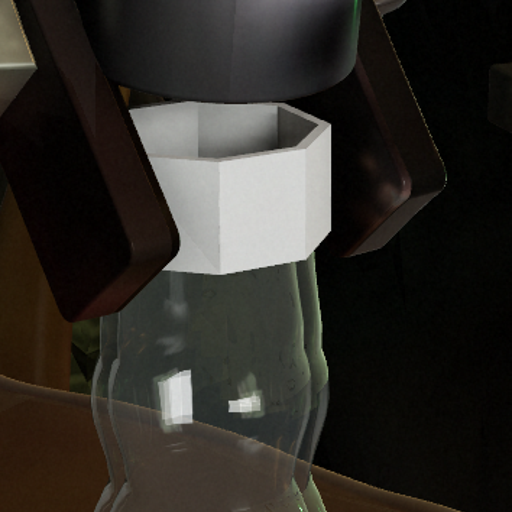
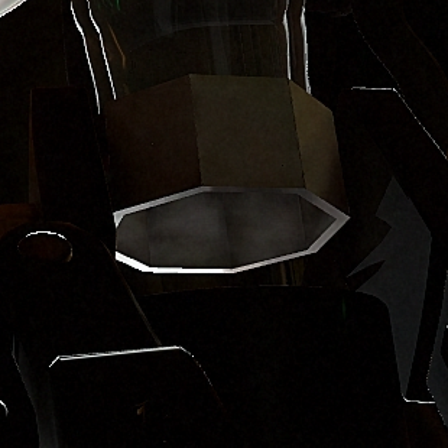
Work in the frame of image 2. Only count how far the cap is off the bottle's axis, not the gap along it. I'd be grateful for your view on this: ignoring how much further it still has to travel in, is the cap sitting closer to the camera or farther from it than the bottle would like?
farther
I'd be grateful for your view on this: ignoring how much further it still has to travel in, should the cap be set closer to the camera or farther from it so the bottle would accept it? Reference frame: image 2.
closer
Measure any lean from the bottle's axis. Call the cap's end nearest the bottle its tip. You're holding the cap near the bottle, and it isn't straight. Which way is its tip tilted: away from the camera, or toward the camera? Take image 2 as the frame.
toward
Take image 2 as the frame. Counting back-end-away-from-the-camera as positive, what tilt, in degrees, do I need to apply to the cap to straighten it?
-7 degrees
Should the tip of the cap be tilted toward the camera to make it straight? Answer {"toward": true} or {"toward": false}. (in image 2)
{"toward": false}
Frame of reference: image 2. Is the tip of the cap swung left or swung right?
It's swung right.
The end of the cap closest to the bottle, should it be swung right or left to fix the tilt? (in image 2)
It should be swung left.
